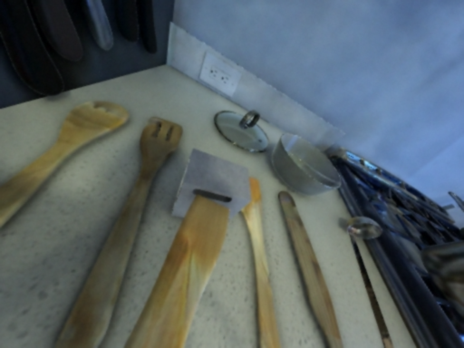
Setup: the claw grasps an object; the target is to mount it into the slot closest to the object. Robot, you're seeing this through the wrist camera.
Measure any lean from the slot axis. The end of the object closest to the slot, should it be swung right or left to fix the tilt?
It should be swung left.
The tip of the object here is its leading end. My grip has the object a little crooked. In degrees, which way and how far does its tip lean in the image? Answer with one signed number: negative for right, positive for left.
-6°
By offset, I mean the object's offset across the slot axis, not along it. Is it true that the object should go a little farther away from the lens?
No
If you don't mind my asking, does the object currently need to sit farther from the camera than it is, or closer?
closer
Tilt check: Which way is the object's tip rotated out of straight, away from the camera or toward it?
The tip is rotated 24° away from the camera.
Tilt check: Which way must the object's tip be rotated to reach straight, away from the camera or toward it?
The tip must be rotated 24° toward the camera.
